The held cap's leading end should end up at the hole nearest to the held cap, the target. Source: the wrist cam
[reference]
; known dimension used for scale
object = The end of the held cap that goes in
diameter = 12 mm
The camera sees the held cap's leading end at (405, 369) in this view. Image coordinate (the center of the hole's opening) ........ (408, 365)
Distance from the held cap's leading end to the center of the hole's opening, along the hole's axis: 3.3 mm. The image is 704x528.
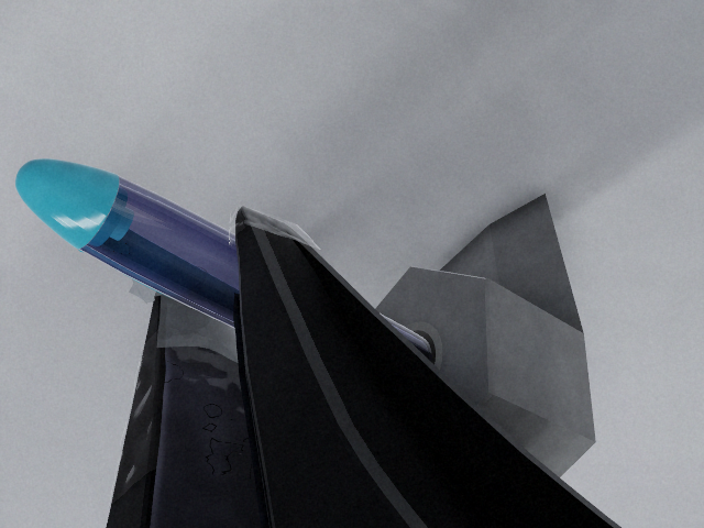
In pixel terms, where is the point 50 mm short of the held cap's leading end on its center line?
(140, 233)
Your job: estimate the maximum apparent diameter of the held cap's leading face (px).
73 px
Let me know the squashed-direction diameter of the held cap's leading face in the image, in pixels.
46 px
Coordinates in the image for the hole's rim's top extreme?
(423, 331)
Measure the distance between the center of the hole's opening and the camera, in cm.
14.0 cm
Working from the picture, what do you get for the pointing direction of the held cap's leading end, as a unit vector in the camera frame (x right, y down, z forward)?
[0.73, 0.43, 0.54]
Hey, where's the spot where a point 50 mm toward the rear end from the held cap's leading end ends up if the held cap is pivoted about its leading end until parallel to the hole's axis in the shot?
(133, 246)
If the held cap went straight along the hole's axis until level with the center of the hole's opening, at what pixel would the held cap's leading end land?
(419, 375)
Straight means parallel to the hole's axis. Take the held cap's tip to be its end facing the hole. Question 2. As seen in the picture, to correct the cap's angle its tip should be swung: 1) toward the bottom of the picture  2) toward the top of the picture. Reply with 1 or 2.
2
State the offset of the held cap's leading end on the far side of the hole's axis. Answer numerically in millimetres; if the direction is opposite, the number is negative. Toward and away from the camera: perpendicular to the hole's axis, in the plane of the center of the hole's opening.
-3.8
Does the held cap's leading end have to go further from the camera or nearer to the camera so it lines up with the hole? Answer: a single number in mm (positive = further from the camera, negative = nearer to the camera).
3.8
